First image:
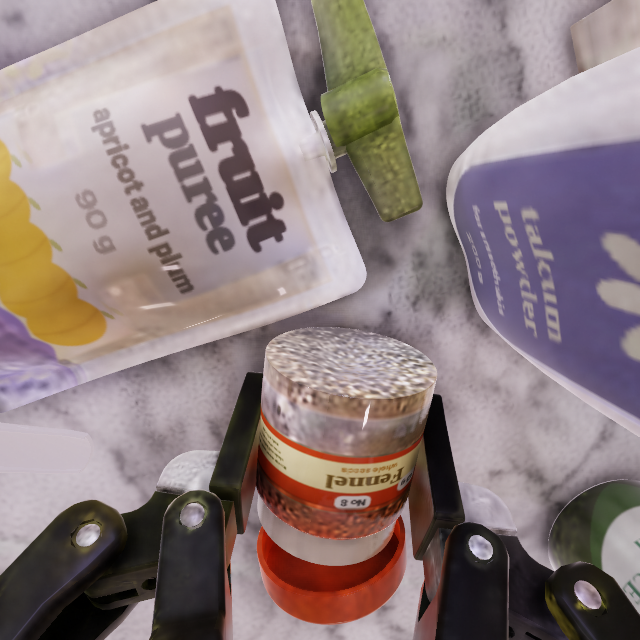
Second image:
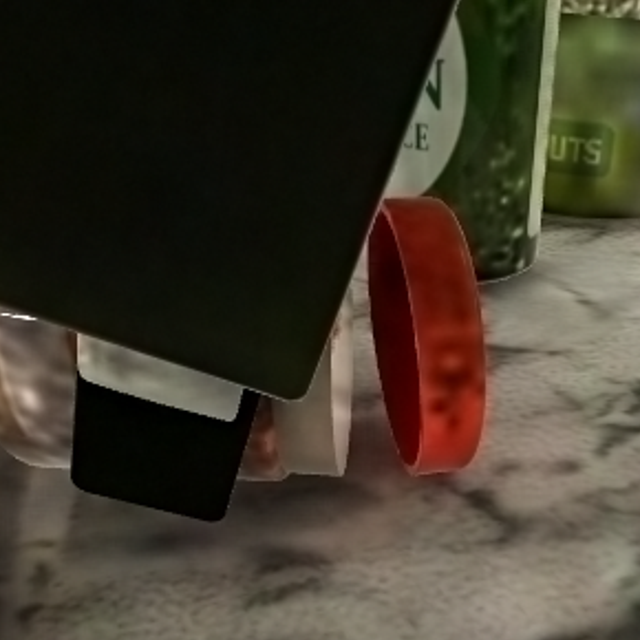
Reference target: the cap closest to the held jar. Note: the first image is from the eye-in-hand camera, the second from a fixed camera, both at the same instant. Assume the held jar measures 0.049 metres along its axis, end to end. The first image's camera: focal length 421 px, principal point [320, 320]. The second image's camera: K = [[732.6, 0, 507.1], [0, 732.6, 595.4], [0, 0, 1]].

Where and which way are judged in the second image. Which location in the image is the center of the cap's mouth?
[392, 345]
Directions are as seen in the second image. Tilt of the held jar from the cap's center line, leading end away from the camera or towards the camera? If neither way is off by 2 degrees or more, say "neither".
towards
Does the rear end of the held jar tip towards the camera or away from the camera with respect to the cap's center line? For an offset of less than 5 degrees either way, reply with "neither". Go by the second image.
away
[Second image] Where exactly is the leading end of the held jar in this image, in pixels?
[343, 354]
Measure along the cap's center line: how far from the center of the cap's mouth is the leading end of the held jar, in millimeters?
8 mm
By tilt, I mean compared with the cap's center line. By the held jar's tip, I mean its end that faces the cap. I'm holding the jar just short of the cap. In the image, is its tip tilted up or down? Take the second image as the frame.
Down
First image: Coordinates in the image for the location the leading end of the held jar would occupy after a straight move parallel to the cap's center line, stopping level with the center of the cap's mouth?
[329, 528]
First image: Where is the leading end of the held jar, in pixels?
[326, 505]
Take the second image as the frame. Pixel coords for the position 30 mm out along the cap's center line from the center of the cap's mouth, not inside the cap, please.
[205, 362]
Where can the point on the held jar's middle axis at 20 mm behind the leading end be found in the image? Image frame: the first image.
[335, 448]
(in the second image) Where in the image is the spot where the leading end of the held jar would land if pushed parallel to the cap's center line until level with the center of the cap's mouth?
[393, 349]
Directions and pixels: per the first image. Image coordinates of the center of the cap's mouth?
[330, 530]
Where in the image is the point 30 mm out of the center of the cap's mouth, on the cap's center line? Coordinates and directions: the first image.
[317, 441]
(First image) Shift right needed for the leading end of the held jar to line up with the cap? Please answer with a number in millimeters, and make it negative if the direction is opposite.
0
